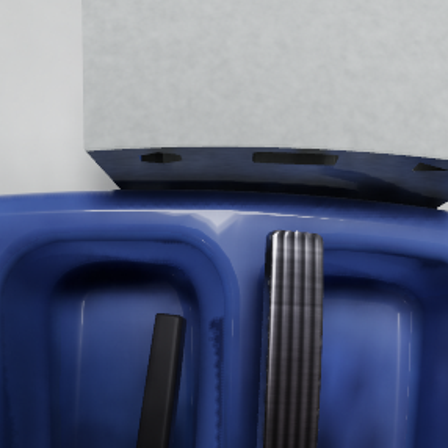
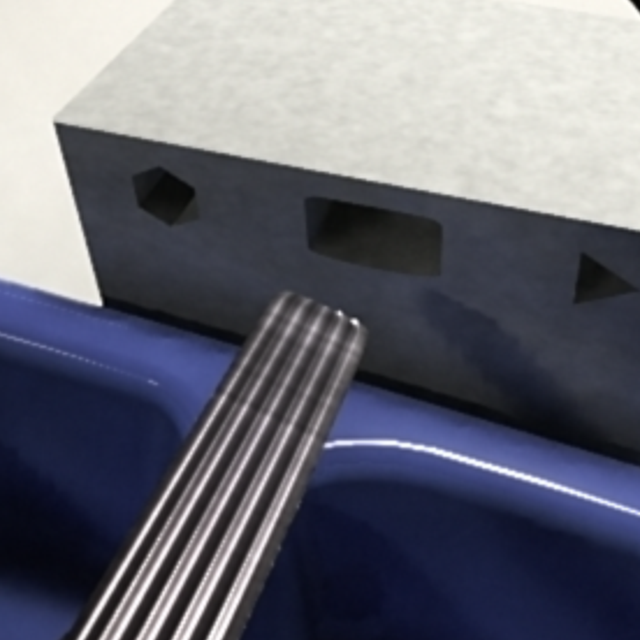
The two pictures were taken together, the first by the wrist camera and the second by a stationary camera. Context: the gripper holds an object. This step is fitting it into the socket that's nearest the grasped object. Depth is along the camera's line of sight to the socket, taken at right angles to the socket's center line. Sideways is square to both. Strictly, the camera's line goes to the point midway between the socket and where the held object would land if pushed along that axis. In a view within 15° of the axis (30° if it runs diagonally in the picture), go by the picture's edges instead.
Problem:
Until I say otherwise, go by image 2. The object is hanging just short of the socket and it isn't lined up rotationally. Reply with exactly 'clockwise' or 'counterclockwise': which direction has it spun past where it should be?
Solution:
clockwise
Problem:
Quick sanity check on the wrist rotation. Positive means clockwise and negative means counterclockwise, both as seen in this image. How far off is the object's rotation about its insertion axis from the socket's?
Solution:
19°
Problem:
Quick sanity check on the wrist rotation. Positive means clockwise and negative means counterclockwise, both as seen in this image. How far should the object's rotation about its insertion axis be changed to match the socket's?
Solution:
-19°
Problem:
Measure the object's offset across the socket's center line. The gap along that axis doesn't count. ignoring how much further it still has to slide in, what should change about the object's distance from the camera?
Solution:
make it farther
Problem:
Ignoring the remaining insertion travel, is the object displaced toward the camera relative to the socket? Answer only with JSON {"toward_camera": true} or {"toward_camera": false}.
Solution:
{"toward_camera": true}
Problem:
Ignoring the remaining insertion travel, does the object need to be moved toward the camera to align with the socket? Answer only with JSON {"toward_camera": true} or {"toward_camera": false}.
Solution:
{"toward_camera": false}
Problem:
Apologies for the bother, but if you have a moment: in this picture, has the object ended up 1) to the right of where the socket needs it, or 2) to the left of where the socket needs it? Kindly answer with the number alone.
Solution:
2
